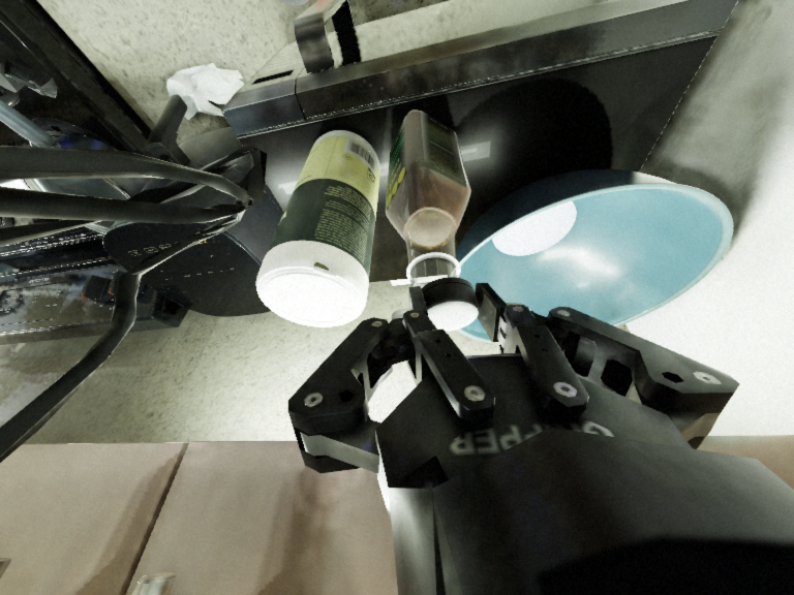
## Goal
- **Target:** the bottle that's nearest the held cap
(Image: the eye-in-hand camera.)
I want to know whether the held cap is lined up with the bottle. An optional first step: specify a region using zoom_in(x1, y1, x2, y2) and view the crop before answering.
zoom_in(400, 210, 530, 340)
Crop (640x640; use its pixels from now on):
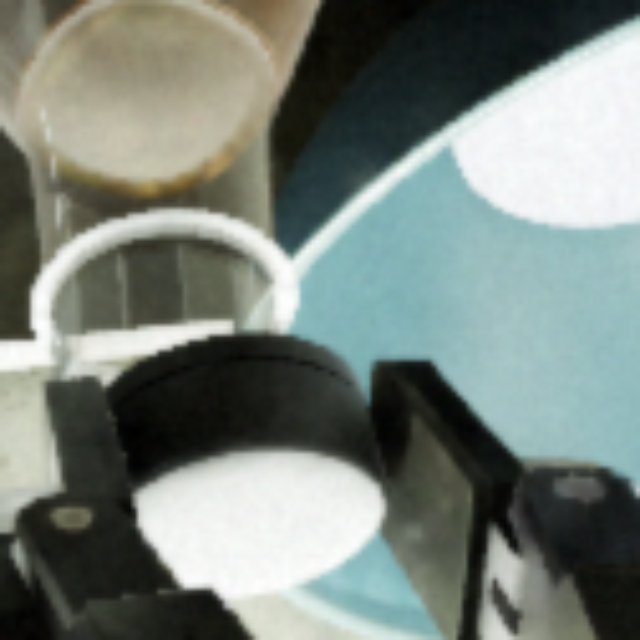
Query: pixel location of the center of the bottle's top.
[169, 398]
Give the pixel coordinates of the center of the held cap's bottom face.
[220, 421]
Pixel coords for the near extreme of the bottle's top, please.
[160, 323]
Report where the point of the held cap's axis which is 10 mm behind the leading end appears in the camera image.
[233, 480]
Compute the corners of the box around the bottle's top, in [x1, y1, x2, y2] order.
[53, 323, 287, 463]
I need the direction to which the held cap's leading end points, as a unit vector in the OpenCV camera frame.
[-0.05, -0.79, 0.61]
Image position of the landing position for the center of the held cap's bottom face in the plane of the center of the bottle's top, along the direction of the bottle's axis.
[217, 392]
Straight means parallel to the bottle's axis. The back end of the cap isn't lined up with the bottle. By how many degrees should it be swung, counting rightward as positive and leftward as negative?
-4°
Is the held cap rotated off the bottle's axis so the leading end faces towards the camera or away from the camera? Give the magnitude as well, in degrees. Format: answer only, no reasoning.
2 degrees away
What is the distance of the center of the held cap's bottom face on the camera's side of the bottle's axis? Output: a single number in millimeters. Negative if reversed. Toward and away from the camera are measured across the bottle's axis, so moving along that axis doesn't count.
0.2
